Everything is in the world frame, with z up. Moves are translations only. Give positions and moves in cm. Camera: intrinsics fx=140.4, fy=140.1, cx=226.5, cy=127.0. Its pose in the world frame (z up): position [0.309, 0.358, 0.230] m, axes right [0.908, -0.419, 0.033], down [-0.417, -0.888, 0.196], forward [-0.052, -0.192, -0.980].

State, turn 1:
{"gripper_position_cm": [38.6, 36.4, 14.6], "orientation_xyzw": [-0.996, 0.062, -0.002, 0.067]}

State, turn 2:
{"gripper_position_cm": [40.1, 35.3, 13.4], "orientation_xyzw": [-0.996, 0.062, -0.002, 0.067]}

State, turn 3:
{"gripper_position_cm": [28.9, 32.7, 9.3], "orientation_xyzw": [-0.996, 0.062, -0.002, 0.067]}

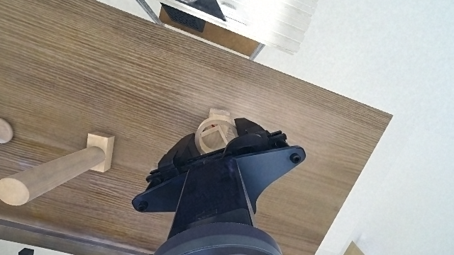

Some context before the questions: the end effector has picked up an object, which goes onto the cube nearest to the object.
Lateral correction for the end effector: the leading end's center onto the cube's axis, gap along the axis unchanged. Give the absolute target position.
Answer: [27.7, 31.6, 9.3]

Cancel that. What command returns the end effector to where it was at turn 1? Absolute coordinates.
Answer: [38.6, 36.4, 14.6]
